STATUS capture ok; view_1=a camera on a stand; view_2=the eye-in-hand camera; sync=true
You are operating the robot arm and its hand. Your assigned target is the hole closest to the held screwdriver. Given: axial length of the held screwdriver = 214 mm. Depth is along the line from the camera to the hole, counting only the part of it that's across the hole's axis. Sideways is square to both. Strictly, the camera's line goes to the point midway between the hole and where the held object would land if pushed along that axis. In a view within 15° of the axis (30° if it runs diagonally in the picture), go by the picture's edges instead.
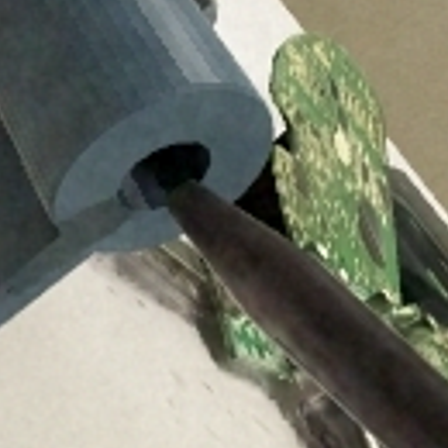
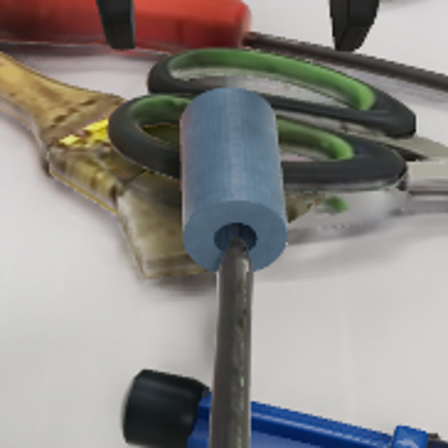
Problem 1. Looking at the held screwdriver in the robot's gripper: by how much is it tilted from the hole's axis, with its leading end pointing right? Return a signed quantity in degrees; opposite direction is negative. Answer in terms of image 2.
+3
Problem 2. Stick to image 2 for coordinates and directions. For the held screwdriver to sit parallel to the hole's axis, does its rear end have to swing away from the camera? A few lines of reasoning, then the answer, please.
Leading end at [237, 244]
50 mm back along its center line: [230, 387]
If it were straight, that would be at [249, 438]
The difference has a component of 45.2 px toward the camera
At about 4.0 px/mm, that's 45.2 / 4.0 = 11.3 mm
Its rear end leans asin(11.3 / 50) = 13° that way, so its leading end points away from the camera
=> yes
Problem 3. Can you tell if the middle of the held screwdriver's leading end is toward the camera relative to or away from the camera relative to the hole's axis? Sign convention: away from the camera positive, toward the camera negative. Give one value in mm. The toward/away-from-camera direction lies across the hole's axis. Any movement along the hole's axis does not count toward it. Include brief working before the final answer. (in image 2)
Image 2: leading end at [237, 244], hole at [235, 238]
Image 1: leading end at [182, 195], hole at [164, 177]
Let g be the gap along the axis, d the offset away from image 2's camera, and s the offset to the right in image 2
s ≈ 0.2 mm
In image 2 it looks 1.1 mm out along the axis: 0.65 g + 0.76 d = 1.1
In image 1 it looks 0.5 mm across the axis (right is positive): -0.93 d + 0.36 s = 0.5
Solving: g = 2.2 mm, d = -0.5 mm
=> -0.5
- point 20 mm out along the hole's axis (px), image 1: [285, 381]
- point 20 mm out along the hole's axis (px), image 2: [239, 307]
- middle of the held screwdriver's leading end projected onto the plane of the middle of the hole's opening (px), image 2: [236, 236]
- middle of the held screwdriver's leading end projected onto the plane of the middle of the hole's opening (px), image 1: [170, 174]
